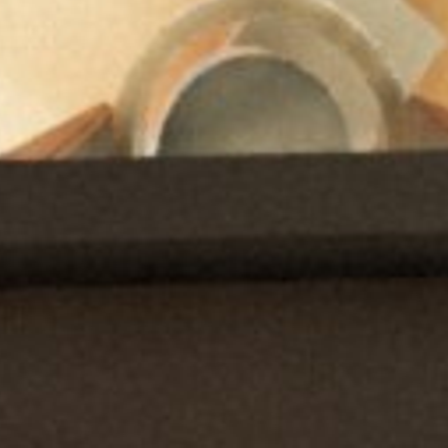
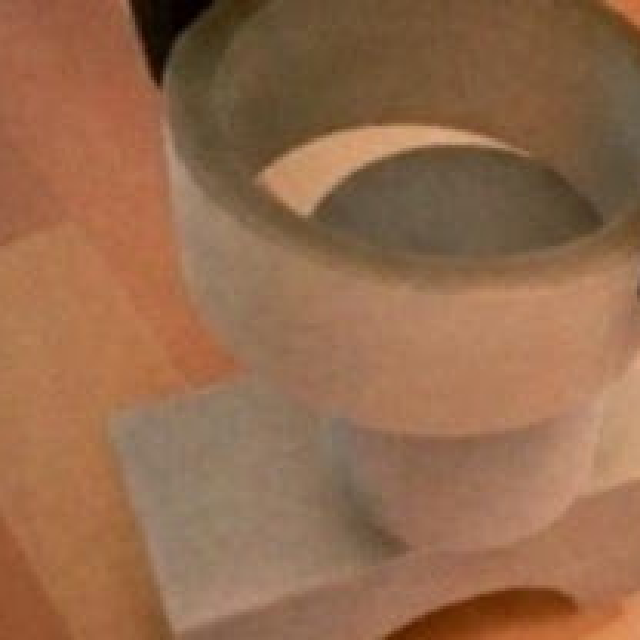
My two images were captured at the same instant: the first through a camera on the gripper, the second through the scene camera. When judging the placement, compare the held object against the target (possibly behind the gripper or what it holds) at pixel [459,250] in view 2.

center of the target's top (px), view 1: (254, 163)
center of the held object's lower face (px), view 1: (260, 131)
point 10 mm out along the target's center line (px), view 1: (260, 174)
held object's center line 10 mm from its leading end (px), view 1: (261, 147)
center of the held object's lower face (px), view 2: (428, 252)
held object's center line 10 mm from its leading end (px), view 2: (437, 155)
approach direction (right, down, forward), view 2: [-0.04, 0.51, 0.86]
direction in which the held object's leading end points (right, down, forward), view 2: [-0.15, 0.54, 0.83]
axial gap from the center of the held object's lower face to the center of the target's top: 3.4 mm
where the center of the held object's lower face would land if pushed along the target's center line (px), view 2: (429, 280)
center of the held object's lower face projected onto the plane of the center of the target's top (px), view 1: (259, 128)
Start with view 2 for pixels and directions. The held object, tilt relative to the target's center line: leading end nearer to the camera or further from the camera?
nearer
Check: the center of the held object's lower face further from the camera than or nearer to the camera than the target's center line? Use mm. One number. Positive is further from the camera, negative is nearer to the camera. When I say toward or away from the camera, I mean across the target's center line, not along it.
-3.6
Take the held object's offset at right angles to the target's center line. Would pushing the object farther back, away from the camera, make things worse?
No
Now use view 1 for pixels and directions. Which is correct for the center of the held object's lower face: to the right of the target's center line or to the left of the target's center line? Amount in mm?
0.6 mm right
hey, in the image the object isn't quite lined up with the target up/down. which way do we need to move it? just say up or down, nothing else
down
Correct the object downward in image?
Yes
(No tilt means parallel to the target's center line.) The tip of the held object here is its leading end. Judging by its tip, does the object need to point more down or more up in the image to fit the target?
down
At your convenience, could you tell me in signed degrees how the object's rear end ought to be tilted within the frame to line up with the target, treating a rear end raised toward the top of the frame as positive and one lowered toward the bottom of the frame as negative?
+5°
